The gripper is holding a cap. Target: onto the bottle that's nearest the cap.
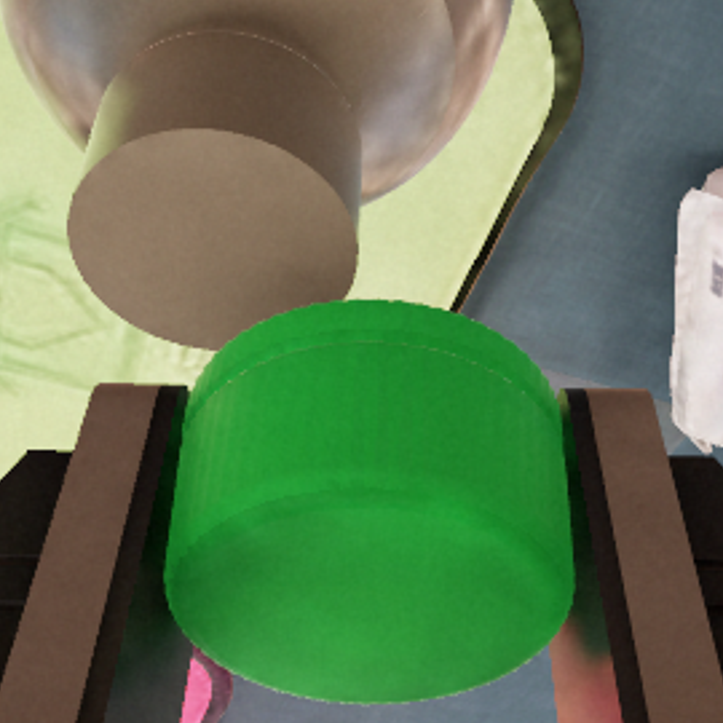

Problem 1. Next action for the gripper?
Shift the cap 15 mm left and 3 mm toward the camera. Then slide it straight on.
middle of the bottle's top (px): [214, 250]
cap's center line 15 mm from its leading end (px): [370, 584]
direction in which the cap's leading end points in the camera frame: [0.00, -0.73, 0.68]
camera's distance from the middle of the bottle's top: 10.7 cm
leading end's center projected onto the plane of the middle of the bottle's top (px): [377, 290]
